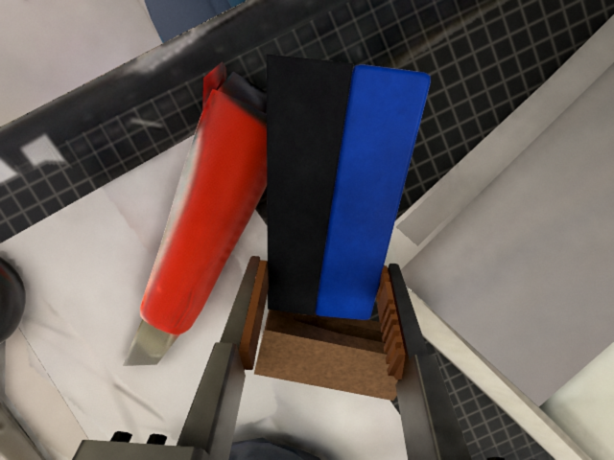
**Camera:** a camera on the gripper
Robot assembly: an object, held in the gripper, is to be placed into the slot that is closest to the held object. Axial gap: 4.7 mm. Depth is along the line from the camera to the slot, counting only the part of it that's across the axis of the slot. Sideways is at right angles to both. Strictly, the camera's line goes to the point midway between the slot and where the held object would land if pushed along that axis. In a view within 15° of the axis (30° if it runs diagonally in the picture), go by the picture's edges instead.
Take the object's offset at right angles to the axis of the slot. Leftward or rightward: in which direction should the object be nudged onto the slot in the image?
Rightward
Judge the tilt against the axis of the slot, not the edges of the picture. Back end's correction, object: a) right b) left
a
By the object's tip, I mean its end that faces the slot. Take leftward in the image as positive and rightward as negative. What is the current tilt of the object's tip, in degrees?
-9°
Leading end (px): (317, 313)
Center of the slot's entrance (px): (343, 328)
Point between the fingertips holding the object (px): (323, 273)
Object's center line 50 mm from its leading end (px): (331, 215)
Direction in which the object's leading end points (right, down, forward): [-0.09, 0.87, 0.49]
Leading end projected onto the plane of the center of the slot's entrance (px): (315, 320)
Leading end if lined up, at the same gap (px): (346, 321)
